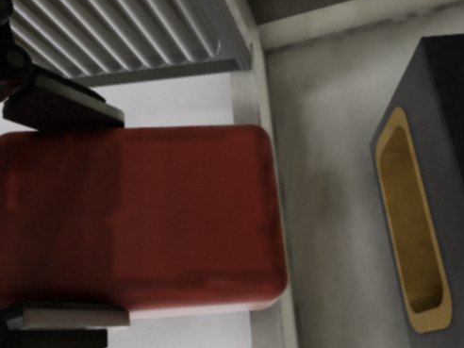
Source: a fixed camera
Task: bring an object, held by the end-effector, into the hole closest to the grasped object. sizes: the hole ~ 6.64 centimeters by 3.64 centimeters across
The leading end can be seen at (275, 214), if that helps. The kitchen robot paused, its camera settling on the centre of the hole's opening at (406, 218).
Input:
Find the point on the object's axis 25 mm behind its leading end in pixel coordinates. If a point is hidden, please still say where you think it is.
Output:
(208, 218)
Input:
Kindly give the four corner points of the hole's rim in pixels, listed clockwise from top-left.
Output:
(401, 116), (447, 304), (410, 316), (377, 159)
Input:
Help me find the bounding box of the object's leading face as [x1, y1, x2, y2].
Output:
[263, 127, 292, 300]
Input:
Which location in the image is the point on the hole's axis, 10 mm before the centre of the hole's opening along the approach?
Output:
(379, 220)
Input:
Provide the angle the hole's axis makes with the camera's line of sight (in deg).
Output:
71
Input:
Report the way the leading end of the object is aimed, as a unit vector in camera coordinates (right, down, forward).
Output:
[0.99, -0.05, 0.10]
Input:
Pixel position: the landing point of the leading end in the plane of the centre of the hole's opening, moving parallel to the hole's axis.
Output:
(405, 204)
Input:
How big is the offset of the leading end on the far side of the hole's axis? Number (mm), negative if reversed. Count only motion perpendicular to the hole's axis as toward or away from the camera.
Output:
-1
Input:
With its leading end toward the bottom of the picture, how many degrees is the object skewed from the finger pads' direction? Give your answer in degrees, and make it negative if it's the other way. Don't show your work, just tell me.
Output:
1
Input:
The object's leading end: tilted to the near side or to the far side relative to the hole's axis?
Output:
Far side
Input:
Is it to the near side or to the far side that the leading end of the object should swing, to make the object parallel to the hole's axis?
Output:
Near side
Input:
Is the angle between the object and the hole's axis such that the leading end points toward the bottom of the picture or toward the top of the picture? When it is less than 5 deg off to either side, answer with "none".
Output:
none
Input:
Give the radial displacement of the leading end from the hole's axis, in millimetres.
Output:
5
